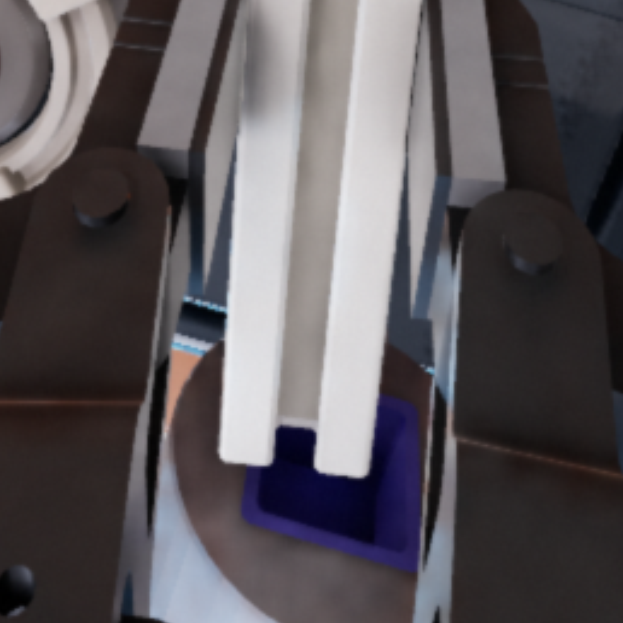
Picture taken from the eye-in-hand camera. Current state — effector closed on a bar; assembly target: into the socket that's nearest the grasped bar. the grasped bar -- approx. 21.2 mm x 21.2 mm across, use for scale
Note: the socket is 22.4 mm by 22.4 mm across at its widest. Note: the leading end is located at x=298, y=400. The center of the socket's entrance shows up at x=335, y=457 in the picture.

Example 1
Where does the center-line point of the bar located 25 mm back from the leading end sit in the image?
x=311, y=262

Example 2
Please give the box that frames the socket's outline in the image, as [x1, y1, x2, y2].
[255, 373, 407, 555]

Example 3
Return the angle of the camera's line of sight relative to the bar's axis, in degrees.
40.8

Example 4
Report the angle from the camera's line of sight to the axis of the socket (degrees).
41.3

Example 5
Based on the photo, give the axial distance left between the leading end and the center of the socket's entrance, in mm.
10.4

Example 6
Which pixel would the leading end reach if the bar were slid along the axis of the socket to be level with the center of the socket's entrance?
x=280, y=451

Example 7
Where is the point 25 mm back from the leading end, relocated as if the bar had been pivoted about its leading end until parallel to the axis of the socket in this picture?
x=345, y=268

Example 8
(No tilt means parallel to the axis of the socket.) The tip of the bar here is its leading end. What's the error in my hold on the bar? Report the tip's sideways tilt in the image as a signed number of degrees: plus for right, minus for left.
10.8°

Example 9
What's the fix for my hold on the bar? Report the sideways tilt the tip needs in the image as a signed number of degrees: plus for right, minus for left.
-10.8°

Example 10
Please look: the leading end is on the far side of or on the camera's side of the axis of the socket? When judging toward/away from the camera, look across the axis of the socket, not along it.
camera's side

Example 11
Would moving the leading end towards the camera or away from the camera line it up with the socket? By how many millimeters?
3.7 mm away
